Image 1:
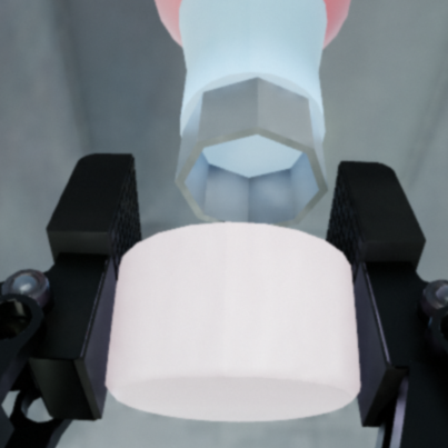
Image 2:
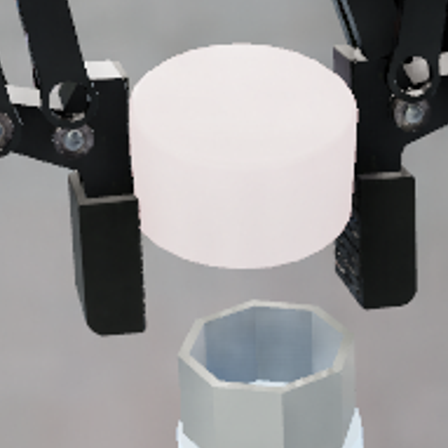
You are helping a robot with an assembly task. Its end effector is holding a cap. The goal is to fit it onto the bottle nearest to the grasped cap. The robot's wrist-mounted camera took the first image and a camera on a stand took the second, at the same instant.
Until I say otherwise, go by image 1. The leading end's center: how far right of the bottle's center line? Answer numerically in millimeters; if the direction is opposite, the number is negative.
-2.1
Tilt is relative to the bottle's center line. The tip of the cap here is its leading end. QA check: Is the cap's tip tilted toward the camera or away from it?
The tip is tilted 9° toward the camera.
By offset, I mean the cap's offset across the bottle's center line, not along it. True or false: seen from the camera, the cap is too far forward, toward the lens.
True
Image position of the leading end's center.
(235, 281)
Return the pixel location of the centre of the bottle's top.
(252, 185)
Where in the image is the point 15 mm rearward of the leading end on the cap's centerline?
(232, 396)
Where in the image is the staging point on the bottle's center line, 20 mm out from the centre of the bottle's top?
(250, 292)
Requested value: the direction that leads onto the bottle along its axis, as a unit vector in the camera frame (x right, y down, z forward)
[0.06, -0.76, 0.64]
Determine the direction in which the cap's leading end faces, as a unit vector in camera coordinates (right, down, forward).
[0.03, -0.86, 0.52]
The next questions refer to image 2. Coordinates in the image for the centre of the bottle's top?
(267, 344)
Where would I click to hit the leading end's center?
(241, 200)
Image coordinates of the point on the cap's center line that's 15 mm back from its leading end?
(243, 107)
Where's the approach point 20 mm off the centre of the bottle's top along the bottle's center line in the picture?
(262, 216)
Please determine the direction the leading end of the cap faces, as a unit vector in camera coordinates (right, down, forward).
[-0.06, 0.82, 0.58]
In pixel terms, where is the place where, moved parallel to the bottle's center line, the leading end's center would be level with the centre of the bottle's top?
(247, 332)
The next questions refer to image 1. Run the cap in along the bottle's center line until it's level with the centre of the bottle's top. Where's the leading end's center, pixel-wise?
(239, 168)
